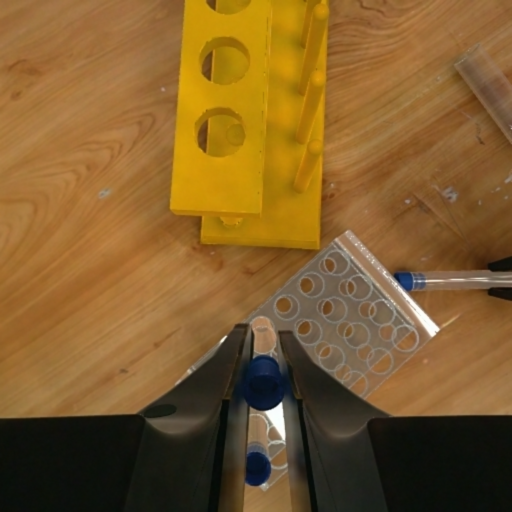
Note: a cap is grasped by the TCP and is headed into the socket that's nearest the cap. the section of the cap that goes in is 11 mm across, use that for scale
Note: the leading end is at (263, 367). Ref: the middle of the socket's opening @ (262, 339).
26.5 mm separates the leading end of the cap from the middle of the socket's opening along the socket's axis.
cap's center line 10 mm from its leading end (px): (263, 381)
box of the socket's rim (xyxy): [249, 326, 275, 352]
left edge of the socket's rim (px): (249, 339)
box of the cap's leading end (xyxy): [248, 352, 279, 380]
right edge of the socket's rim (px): (275, 339)
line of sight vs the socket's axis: 8°
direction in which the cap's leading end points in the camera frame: [0.03, -0.19, 0.98]
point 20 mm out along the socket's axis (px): (262, 347)
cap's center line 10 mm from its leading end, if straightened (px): (264, 373)
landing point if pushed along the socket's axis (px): (263, 353)

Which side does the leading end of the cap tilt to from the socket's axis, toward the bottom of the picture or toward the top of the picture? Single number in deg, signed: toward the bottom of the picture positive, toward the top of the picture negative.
-16

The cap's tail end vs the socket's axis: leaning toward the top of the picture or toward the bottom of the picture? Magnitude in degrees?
16° down

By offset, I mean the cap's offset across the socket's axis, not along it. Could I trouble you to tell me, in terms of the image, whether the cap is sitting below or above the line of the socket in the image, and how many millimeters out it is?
Below, 5.9 mm

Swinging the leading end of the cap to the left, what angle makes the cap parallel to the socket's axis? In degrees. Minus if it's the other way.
+1
